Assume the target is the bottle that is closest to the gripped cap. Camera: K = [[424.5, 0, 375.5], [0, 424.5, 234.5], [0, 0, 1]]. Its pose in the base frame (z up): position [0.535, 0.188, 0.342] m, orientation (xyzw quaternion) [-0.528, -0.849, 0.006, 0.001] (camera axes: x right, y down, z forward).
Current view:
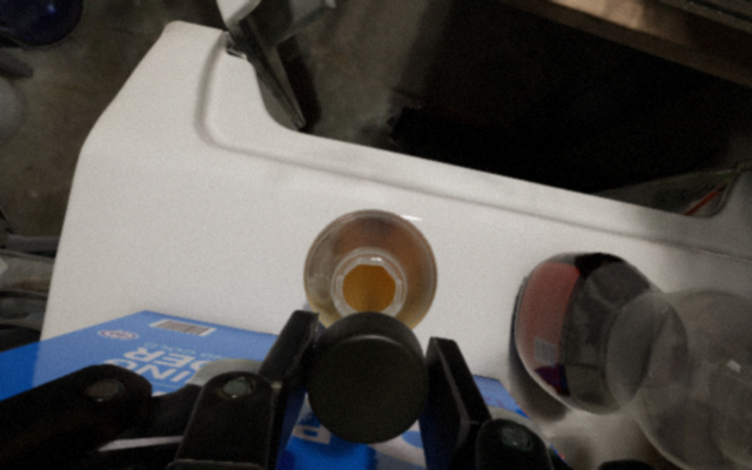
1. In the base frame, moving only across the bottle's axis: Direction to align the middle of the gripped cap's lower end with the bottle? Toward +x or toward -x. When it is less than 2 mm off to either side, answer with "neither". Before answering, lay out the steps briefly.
Move to the right ≈ -0.6 mm, along [-0.44, 0.90, 0.00]
Move toward the bottom of the picture ≈ -14.2 mm, along [0.90, 0.44, 0.00]
x: -0.6 × -0.44 + -14.2 × 0.9 = -12.5 mm
=> -x
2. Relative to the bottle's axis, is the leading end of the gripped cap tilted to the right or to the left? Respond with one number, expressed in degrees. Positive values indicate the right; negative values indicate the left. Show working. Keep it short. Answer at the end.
Leading end at (368, 365)
10 mm back along its center line: (367, 384)
If it were straight, that would be at (367, 377)
The difference has a component of 0.8 px to the right
At about 4.14 px/mm, that's 0.8 / 4.14 = 0.2 mm
Its back end leans asin(0.2 / 10) = 1° that way, so its leading end points to the left
=> -1
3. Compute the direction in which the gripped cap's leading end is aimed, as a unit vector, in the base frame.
[-0.15, -0.10, -0.98]
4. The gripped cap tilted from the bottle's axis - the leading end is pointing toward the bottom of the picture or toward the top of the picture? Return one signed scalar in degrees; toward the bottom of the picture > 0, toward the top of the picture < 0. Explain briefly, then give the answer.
Leading end at (368, 365)
10 mm back along its center line: (367, 384)
If it were straight, that would be at (367, 377)
The difference has a component of 7.4 px toward the bottom of the picture
At about 4.15 px/mm, that's 7.4 / 4.15 = 1.8 mm
Its back end leans asin(1.8 / 10) = 10° that way, so its leading end points toward the top of the picture
=> -10
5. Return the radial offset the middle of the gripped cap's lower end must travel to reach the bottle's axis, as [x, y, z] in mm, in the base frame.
[-12.5, -6.9, 0.0]
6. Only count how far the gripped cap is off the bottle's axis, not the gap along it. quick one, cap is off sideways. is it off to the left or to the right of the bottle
to the right
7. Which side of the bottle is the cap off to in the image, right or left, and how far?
Right, 0.6 mm
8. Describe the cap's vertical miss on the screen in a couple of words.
Too far down
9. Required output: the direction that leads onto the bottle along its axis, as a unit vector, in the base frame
[0.00, 0.00, -1.00]
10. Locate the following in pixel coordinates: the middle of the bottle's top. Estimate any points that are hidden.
(368, 293)
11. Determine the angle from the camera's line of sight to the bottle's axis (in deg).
7
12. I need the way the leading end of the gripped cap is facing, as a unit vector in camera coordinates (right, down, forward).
[-0.01, -0.17, 0.99]
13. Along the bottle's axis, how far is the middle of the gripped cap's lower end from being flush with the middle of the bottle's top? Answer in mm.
Can't tell exactly when looking along the axis: roughly 30 to 46 mm. A side view would settle it.
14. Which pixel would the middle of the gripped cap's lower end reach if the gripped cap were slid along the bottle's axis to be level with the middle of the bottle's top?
(370, 334)
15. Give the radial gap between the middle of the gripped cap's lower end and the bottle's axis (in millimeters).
14.3
